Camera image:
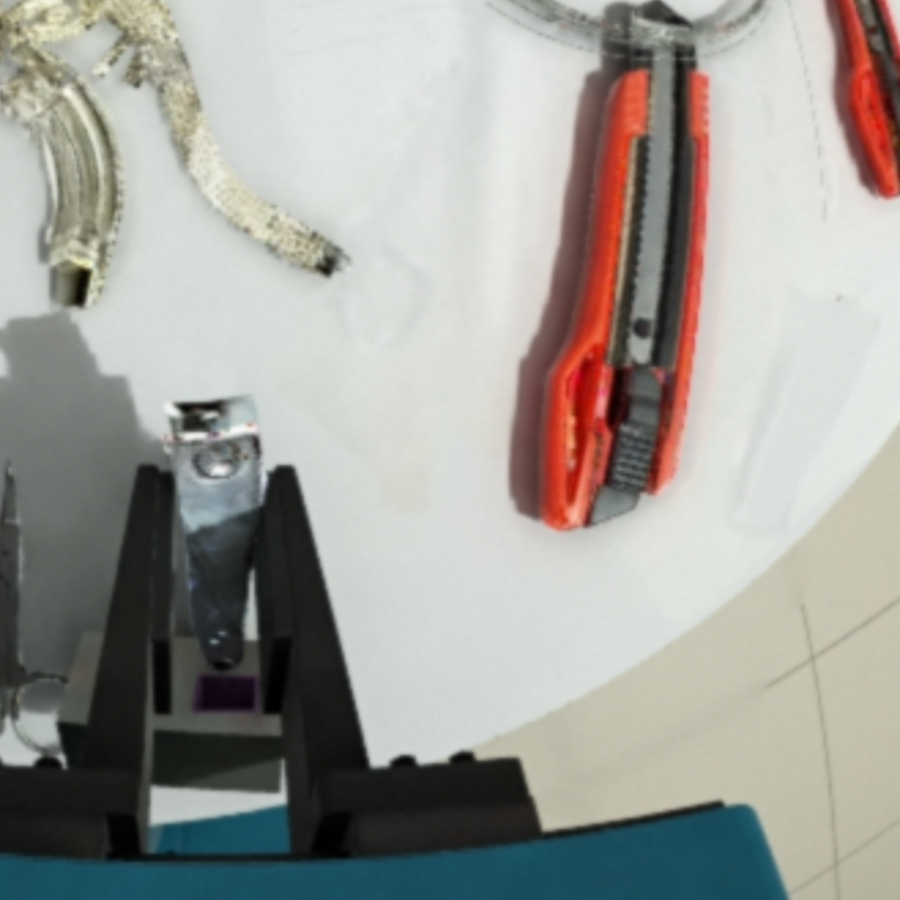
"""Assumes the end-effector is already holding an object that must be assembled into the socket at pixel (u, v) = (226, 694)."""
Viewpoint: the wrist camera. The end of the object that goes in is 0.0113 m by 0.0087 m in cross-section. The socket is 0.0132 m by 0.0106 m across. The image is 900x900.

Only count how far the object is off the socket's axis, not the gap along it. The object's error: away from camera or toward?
Away from the camera.

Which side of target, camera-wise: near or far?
Far.

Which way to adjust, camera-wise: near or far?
Near.

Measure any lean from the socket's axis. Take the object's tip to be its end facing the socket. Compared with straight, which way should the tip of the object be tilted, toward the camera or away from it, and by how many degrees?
Toward the camera, 9°

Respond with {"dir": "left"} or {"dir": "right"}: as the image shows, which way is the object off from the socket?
{"dir": "left"}

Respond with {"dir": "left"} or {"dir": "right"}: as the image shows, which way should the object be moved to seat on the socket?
{"dir": "right"}
